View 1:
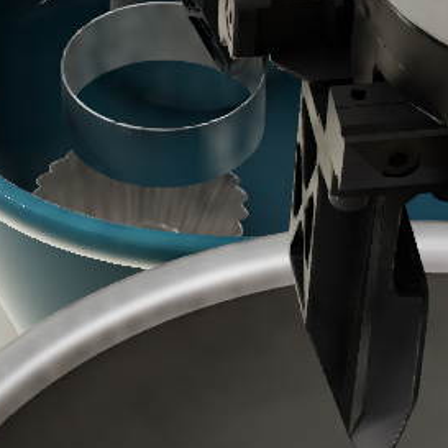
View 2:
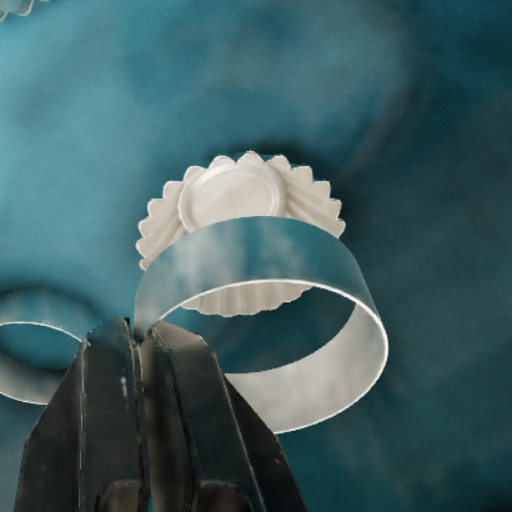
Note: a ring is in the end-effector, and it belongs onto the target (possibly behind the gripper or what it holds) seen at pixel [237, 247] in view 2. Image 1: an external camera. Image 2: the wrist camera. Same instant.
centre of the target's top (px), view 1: (138, 204)
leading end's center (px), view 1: (163, 121)
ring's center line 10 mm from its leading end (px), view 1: (163, 88)
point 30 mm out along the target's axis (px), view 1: (138, 108)
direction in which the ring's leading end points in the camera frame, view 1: [0.01, 0.73, 0.69]
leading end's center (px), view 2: (244, 307)
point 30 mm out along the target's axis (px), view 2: (249, 331)
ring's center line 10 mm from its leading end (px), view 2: (250, 342)
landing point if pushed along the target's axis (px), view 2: (233, 225)
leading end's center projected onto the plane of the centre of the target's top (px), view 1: (163, 216)
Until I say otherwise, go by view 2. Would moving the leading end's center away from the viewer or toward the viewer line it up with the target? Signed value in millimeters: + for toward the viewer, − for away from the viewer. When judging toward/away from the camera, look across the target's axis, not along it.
-7
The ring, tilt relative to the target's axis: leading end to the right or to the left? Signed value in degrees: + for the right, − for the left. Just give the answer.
-1.0
